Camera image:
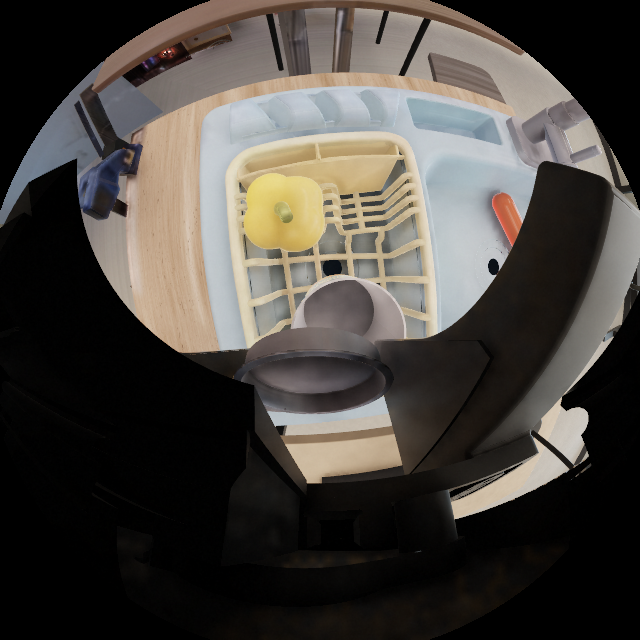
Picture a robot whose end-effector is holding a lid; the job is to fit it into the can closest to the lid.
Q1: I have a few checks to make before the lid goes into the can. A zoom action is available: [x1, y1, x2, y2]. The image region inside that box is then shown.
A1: [160, 210, 450, 500]
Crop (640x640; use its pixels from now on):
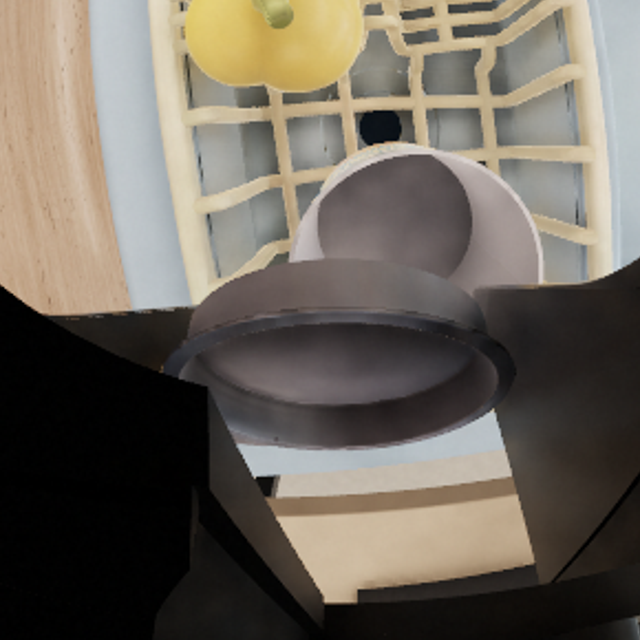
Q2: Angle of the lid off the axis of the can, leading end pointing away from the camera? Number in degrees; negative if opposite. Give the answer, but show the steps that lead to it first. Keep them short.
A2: Leading end at [337, 348]
10 mm back along its center line: [338, 394]
If it were straight, that would be at [336, 370]
The difference has a component of 29.7 px away from the camera
At about 4.78 px/mm, that's 29.7 / 4.78 = 6.2 mm
Its tail end leans asin(6.2 / 10) = 38° that way, so its leading end points toward the camera
Answer: -38
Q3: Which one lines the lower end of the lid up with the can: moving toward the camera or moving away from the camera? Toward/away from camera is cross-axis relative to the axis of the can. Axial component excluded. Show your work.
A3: Leading end at [337, 348], can at [419, 281]
Gap along the axis ≈ 21.4 mm
Pushed straight in, it lands at [340, 312]
Its miss has a component of 18.1 px away from the camera
Scale that way ≈ 4.02 px/mm
Offset = 18.1 / 4.02 = 4.5 mm
Answer: toward
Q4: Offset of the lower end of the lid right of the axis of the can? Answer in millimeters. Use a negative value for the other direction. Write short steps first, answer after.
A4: Leading end at [337, 348], can at [419, 281]
Gap along the axis ≈ 21.4 mm
Pushed straight in, it lands at [340, 312]
Its miss has a component of 82.5 px left
Scale that way ≈ 4.24 px/mm
Offset = 82.5 / 4.24 = 19.5 mm
Answer: -19.5
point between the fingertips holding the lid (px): [339, 313]
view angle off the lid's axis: 62 deg
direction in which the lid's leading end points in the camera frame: [-0.03, -0.77, 0.63]
